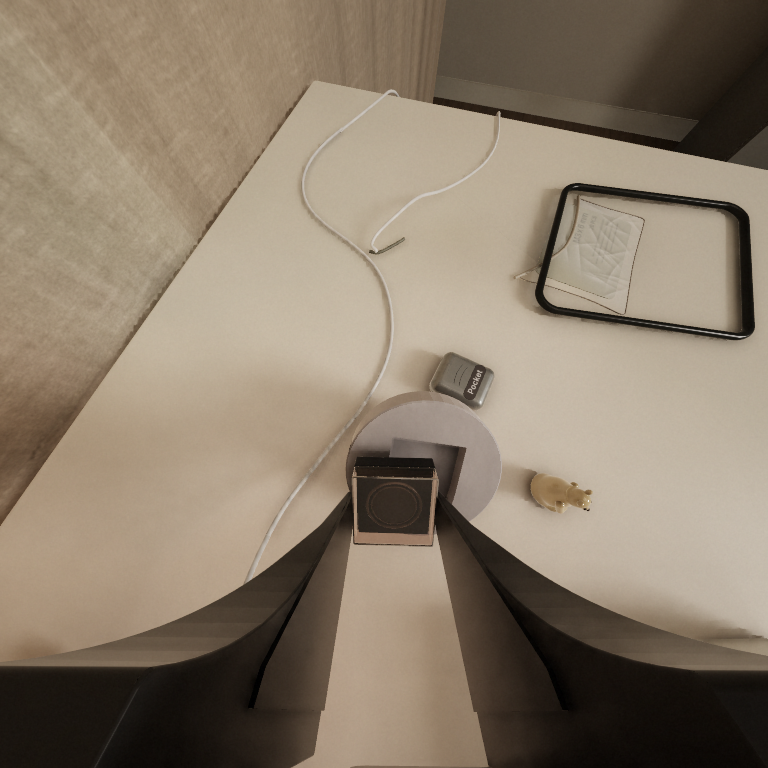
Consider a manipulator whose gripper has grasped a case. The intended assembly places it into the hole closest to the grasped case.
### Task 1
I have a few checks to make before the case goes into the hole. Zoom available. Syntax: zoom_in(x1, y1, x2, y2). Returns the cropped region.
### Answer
zoom_in(240, 340, 520, 620)
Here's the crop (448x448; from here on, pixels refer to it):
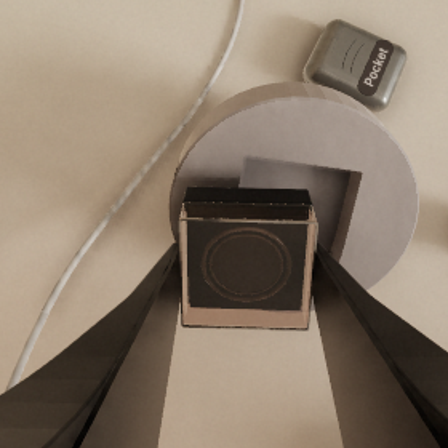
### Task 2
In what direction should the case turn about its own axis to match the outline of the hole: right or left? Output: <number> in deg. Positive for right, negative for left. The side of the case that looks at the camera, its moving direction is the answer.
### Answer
7.6
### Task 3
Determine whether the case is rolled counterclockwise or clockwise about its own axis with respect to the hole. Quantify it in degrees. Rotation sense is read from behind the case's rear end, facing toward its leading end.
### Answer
Counterclockwise, 7.6°
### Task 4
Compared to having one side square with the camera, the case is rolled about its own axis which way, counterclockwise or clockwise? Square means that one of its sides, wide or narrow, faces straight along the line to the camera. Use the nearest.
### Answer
Clockwise
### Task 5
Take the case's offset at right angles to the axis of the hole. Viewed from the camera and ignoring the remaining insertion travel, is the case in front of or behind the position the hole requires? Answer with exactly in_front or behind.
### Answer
behind
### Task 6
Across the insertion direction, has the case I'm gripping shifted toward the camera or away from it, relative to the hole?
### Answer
It has shifted away from the camera.
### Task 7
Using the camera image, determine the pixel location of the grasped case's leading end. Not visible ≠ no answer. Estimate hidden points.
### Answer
(245, 238)
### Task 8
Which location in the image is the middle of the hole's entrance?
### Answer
(293, 215)
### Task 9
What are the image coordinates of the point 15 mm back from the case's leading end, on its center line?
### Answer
(246, 270)
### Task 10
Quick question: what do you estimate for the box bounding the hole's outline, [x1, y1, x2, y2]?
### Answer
[226, 155, 364, 269]
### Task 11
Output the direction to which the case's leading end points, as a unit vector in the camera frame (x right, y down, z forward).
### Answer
[0.02, -0.28, 0.96]
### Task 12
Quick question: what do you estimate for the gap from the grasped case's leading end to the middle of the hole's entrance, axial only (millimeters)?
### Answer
9.0 mm
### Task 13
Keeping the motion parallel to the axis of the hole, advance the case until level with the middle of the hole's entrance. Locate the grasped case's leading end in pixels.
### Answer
(245, 221)
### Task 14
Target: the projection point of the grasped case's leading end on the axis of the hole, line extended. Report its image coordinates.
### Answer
(296, 231)
